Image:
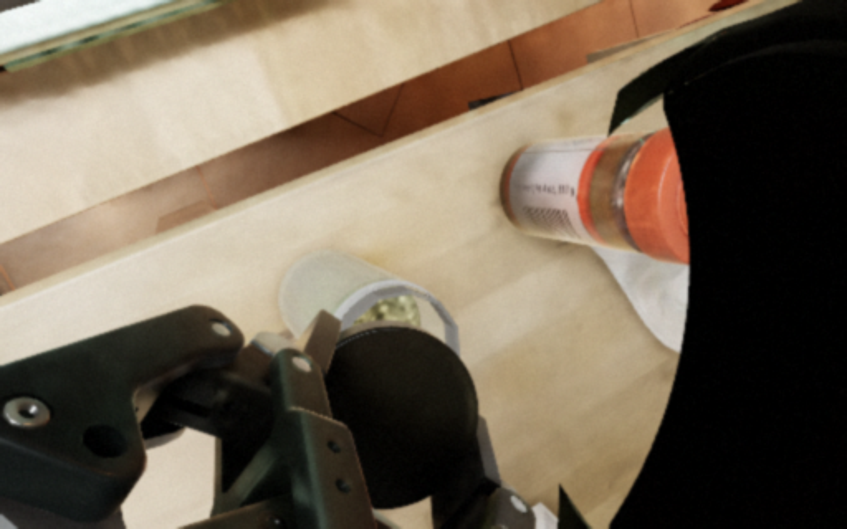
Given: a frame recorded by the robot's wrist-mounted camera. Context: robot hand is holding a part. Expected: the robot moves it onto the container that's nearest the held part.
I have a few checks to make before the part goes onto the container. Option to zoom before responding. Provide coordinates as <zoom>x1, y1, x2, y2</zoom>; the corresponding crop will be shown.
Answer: <zoom>200, 149, 580, 529</zoom>
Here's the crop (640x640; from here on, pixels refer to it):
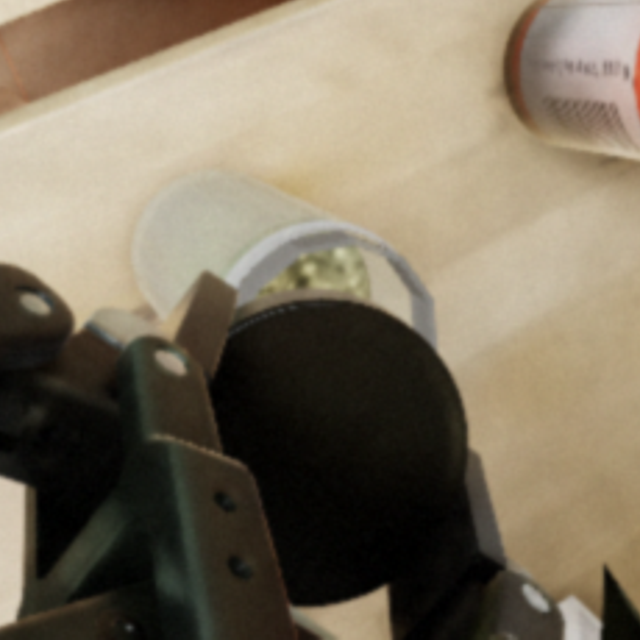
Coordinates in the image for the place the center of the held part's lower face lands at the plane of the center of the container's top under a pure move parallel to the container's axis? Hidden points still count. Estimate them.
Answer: (267,389)
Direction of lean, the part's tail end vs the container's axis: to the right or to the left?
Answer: left
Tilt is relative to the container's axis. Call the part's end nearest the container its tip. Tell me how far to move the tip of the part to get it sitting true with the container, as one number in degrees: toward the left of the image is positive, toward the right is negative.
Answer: 11°
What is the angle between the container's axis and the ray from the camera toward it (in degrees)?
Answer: 27 degrees
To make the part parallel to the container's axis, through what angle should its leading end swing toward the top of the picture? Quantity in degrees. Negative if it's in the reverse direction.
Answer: 6
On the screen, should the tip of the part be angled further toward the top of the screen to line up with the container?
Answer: Yes
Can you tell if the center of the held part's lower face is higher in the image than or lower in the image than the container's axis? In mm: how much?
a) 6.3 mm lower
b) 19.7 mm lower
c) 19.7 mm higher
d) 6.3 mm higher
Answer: a
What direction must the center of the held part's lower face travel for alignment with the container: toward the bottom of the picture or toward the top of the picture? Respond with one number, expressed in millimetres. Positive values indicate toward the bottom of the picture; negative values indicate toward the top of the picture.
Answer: -6.3
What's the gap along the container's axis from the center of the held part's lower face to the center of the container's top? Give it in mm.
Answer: 23.5 mm
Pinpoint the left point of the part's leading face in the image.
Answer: (157,448)
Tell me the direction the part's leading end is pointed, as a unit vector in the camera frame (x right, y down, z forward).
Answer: [-0.21, -0.05, 0.98]
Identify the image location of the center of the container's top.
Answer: (339,348)
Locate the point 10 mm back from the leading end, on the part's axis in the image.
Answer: (316,450)
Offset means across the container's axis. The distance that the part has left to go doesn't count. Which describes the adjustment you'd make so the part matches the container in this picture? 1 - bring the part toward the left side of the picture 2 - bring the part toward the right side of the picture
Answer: 2
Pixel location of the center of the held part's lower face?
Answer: (307,433)
